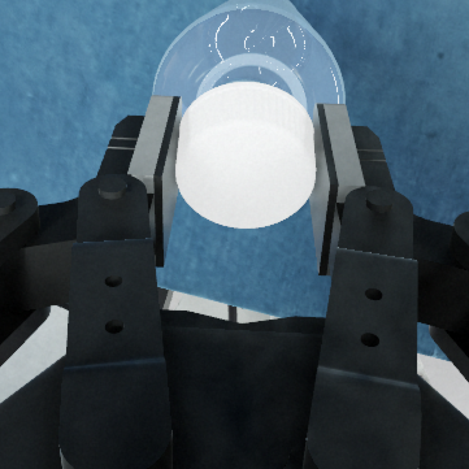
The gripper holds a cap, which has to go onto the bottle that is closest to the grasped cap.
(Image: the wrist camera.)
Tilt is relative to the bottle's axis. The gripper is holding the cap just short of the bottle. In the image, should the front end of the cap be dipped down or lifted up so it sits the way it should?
down
